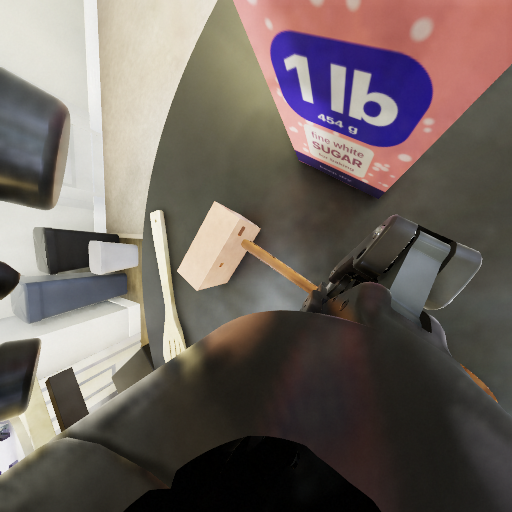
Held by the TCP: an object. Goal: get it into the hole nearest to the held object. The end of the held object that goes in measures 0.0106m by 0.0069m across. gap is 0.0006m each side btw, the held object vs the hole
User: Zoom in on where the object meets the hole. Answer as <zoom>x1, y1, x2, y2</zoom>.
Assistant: <zoom>180, 210, 280, 310</zoom>
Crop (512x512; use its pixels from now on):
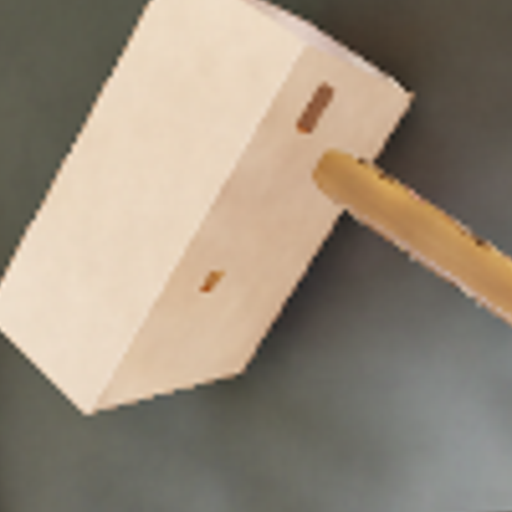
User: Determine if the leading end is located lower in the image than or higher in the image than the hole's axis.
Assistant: Lower
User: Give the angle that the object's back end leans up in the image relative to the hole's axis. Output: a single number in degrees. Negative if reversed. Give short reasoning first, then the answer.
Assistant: Leading end at (323, 162)
30 mm back along its center line: (439, 242)
If it were straight, that would be at (434, 244)
The difference has a component of 4.0 px up in the image
At about 5.04 px/mm, that's 4.0 / 5.04 = 0.8 mm
Its back end leans asin(0.8 / 30) = 2° that way, so its leading end points down in the image
Answer: +2
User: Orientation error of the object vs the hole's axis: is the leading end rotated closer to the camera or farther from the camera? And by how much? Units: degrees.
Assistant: Closer, 4 degrees
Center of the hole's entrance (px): (315, 109)
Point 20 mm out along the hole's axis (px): (386, 159)
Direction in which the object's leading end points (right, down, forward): [-0.79, -0.56, 0.25]
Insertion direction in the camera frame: [-0.76, -0.57, 0.31]
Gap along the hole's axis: 9.8 mm
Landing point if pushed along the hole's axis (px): (289, 137)
